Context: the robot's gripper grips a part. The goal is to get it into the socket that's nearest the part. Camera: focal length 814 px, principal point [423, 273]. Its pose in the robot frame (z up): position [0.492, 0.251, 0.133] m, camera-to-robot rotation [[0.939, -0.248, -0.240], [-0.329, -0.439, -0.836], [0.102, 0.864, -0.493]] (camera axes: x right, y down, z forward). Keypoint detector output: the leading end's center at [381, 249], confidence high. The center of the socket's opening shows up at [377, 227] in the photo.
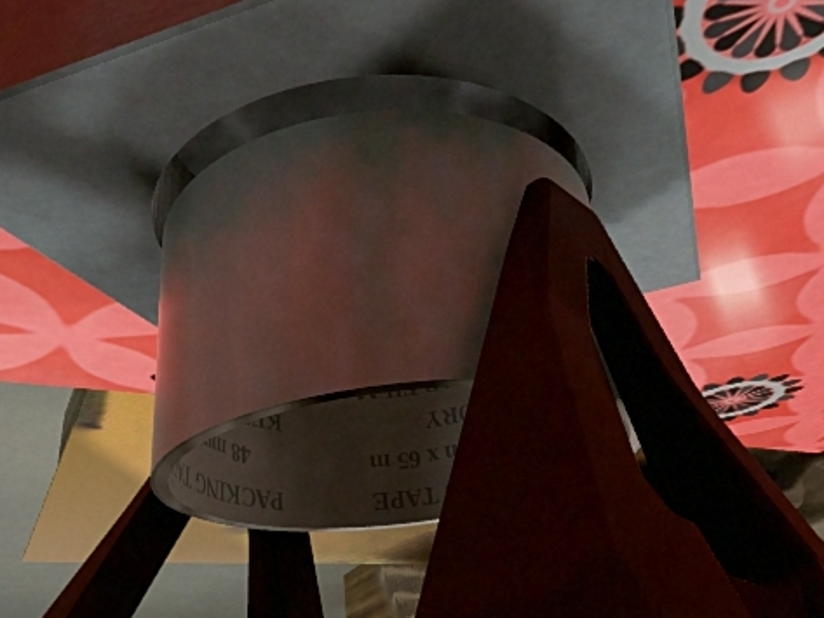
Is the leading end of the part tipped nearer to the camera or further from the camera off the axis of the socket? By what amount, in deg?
0 deg
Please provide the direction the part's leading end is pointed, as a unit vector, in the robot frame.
[-0.01, 0.01, -1.00]
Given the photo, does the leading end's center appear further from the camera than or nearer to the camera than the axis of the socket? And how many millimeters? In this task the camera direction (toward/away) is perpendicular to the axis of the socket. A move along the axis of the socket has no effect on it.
3.5 mm further
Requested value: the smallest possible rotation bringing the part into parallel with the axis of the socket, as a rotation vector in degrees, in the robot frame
[0, 0, 0]
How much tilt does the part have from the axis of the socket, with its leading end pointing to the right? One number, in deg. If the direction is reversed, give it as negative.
-1
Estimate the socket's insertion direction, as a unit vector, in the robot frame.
[0.00, 0.00, -1.00]
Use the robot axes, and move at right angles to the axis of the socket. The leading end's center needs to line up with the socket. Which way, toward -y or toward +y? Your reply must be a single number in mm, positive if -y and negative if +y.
-3.5
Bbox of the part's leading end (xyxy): [163, 110, 588, 339]
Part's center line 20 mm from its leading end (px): [390, 340]
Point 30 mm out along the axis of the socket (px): [389, 368]
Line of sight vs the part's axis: 59 deg
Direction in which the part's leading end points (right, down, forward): [-0.11, -0.87, 0.49]
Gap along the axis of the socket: 3.0 mm
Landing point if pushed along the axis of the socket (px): [380, 236]
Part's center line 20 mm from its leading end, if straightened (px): [389, 340]
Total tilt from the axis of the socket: 1 deg
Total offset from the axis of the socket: 3.5 mm
